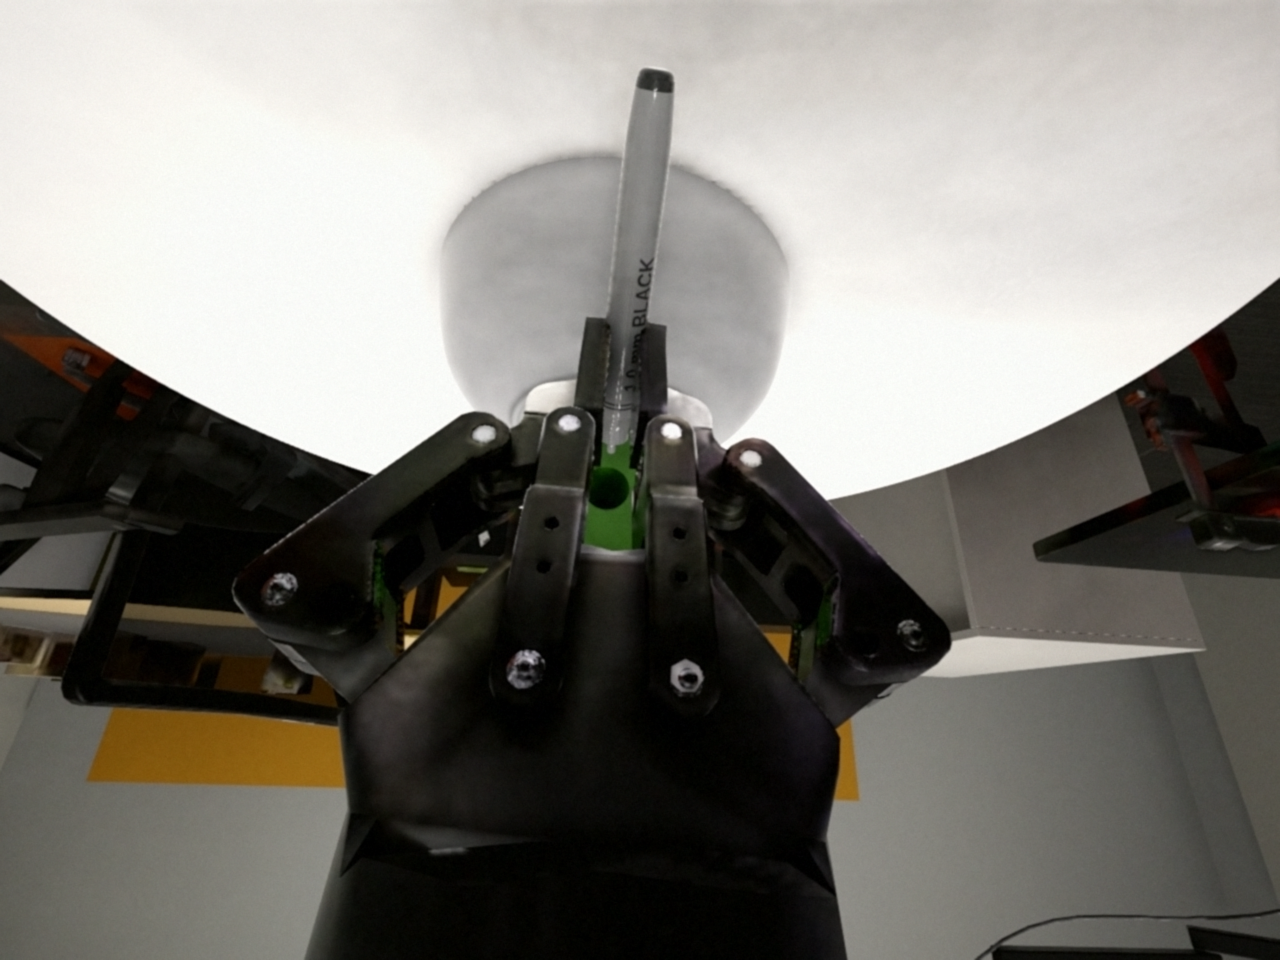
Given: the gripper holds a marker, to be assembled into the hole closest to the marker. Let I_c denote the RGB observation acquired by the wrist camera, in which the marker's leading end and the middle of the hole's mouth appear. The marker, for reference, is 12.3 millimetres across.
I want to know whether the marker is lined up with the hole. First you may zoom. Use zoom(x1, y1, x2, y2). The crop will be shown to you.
zoom(440, 350, 720, 630)
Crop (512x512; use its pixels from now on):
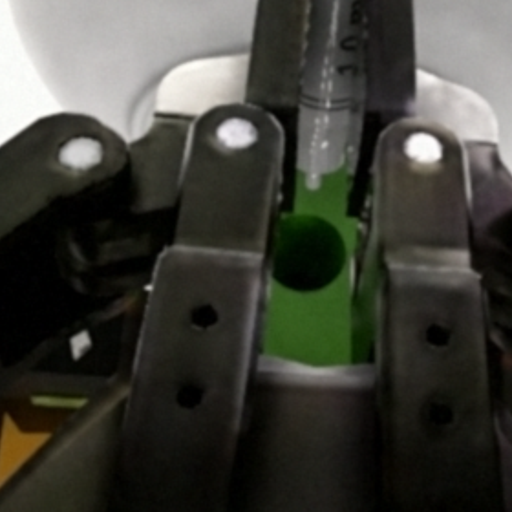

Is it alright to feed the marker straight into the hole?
Not yet. Tilt the marker's tail end 28° closer to the camera, pivoting on its leading end. Then guide it straight in.

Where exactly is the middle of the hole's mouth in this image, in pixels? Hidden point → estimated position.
[304, 252]

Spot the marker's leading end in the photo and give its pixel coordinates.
[312, 188]

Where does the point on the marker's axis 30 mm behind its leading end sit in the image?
[330, 38]

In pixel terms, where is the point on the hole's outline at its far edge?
[309, 214]

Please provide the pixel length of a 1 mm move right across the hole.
4.9

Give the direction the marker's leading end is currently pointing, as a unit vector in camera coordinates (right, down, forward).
[-0.13, 0.78, 0.62]

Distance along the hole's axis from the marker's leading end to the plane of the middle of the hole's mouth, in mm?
30.0 mm

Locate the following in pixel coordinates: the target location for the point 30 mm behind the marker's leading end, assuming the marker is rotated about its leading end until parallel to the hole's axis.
[322, 102]

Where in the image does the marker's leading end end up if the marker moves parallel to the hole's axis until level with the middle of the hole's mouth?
[304, 252]

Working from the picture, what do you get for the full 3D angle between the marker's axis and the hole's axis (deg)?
28°
